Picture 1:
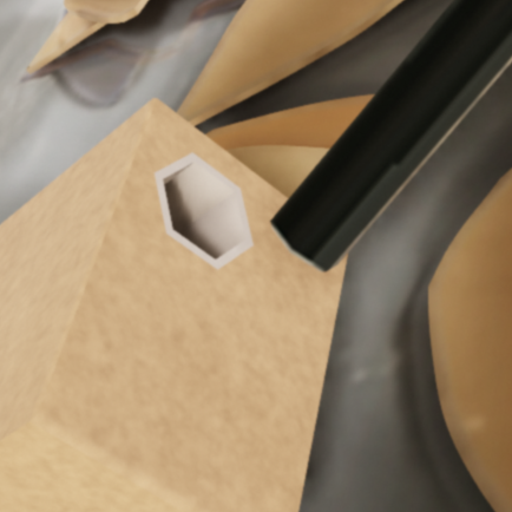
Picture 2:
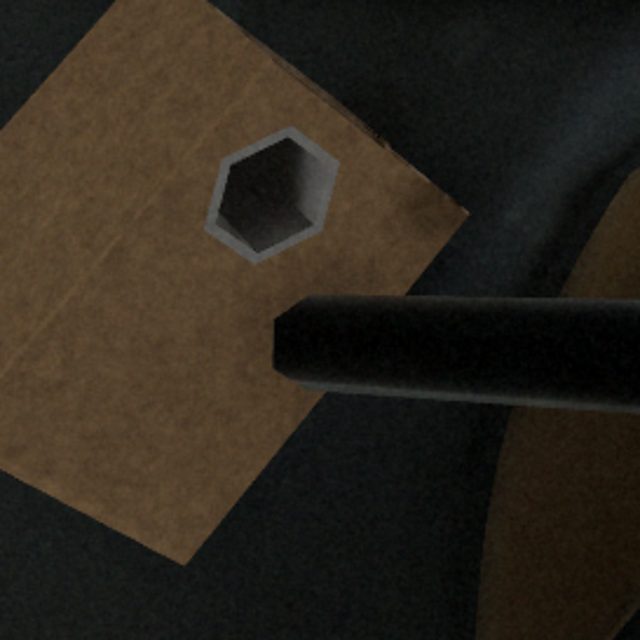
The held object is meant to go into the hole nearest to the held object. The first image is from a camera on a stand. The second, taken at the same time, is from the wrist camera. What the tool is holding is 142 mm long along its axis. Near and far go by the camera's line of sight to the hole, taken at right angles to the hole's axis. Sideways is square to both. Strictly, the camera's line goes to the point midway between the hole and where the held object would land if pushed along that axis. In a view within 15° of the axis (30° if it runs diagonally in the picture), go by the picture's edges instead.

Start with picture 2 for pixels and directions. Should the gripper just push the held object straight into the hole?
No. Tilt the held object's tail end 23 degrees to the left and 8 degrees away from the viewer, pivoting on its leading end. Move the held object 7.5 mm to the right and 7.1 mm toward the viewer. Then push it straight in.
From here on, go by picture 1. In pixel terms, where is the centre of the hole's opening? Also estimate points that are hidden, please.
(205,209)
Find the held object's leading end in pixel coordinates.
(300,247)
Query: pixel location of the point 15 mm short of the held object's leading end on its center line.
(391,140)
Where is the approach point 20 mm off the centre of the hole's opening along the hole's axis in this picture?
(324,123)
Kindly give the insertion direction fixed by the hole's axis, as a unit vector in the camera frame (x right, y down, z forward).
[-0.70, 0.44, 0.56]
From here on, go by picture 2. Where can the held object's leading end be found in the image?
(303,341)
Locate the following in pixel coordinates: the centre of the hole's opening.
(273,195)
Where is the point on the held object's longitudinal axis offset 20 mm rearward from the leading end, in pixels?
(434,347)
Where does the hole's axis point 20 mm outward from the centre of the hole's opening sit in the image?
(357,276)
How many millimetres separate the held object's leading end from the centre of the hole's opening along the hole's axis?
11.8 mm
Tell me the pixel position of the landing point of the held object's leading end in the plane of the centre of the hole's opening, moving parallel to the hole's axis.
(257,291)
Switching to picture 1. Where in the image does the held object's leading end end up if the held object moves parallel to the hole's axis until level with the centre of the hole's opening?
(229,293)
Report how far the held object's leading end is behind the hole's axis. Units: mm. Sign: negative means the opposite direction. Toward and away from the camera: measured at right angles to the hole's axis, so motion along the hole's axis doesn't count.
-4.7
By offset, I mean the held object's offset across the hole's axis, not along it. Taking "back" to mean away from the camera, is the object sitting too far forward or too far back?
too far forward
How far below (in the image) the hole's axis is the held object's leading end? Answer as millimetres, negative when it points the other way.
9.2
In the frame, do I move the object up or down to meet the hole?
up
